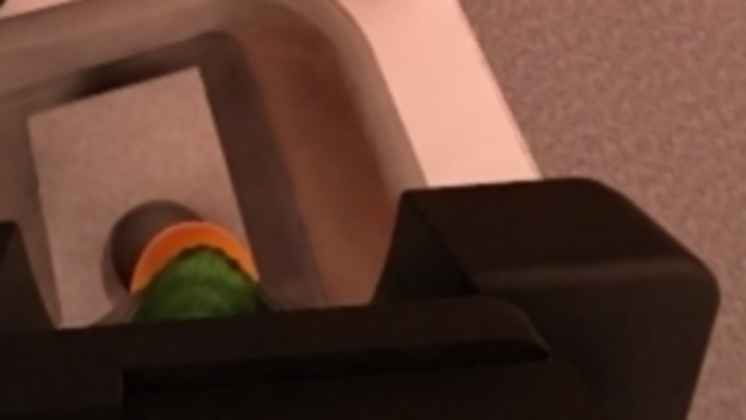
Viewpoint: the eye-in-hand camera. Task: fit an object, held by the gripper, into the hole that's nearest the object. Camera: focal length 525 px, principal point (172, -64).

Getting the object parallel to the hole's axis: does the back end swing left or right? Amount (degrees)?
0 degrees
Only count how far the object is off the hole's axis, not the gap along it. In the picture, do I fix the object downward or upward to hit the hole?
Fix it upward in the picture.
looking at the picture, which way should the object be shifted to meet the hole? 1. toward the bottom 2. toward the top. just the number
2
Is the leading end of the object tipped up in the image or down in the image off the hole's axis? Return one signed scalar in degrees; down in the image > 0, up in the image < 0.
5
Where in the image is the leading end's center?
(194, 289)
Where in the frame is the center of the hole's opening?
(160, 265)
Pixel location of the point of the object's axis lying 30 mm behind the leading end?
(196, 312)
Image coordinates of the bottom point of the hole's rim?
(159, 336)
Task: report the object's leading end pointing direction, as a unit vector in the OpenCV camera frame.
[0.02, 0.41, 0.91]
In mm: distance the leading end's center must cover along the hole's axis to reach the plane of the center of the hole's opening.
Can't tell exactly when looking along the axis: roughly 0 to 18 mm. A look from the side would settle it.
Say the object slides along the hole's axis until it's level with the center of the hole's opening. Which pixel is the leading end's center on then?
(194, 281)
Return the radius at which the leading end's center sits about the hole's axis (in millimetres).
11.7 mm
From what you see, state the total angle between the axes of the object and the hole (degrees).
5 degrees
